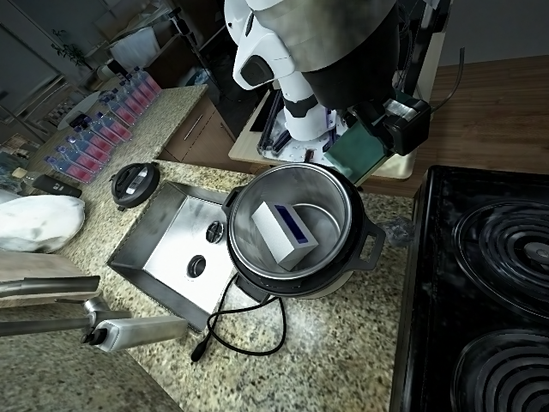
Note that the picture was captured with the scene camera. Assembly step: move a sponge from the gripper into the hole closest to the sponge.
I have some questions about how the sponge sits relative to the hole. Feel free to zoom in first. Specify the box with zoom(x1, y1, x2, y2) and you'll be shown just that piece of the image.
zoom(240, 100, 420, 280)
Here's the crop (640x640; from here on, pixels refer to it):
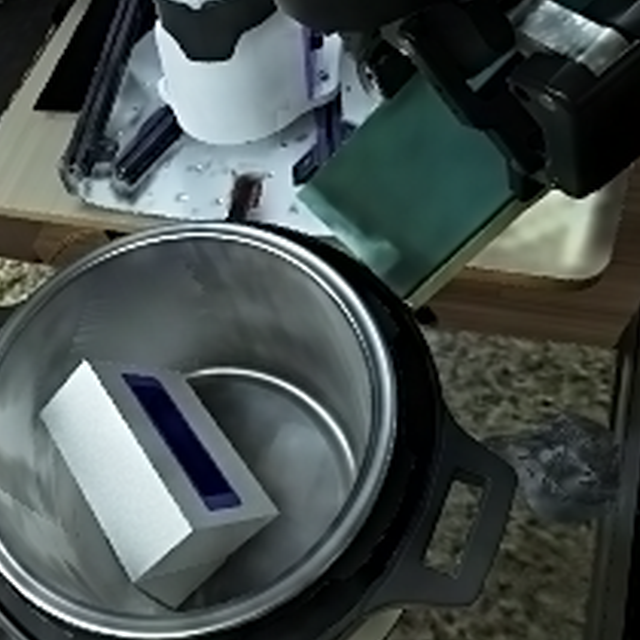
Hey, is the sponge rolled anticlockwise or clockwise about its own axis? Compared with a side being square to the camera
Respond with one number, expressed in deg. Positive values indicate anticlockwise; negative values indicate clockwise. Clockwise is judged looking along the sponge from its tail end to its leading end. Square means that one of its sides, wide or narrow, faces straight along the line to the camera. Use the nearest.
-25
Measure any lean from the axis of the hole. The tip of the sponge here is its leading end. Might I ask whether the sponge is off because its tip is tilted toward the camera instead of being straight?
Yes
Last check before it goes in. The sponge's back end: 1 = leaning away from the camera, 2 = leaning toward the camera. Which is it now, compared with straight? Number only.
1
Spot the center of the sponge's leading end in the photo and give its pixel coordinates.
[353, 252]
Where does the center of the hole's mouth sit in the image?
[180, 437]
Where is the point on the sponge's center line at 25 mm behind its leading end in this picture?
[397, 209]
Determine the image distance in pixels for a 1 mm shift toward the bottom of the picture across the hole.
1.9
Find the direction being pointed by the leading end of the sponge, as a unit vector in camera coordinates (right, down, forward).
[-0.63, 0.68, 0.37]
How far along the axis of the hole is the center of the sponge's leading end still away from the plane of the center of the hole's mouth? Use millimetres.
126.6 mm
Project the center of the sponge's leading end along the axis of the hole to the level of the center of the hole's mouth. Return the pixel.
[175, 430]
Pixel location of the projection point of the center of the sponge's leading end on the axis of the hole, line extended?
[361, 259]
